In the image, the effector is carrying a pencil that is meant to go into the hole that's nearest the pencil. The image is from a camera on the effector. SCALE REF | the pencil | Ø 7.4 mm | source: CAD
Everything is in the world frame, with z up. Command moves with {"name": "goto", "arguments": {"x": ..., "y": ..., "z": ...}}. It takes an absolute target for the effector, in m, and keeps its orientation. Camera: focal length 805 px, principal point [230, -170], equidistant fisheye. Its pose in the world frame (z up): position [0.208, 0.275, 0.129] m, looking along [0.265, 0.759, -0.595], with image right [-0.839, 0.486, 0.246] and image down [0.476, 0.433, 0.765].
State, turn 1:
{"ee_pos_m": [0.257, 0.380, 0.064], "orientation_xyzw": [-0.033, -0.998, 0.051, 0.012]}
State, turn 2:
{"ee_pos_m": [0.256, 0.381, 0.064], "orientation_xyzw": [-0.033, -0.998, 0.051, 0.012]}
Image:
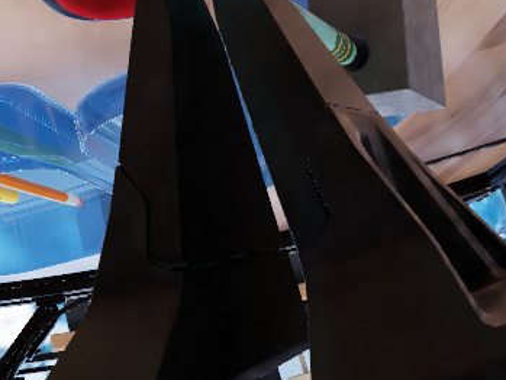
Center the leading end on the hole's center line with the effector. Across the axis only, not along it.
{"name": "goto", "arguments": {"x": 0.255, "y": 0.381, "z": 0.064}}
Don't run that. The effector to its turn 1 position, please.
{"name": "goto", "arguments": {"x": 0.257, "y": 0.380, "z": 0.064}}
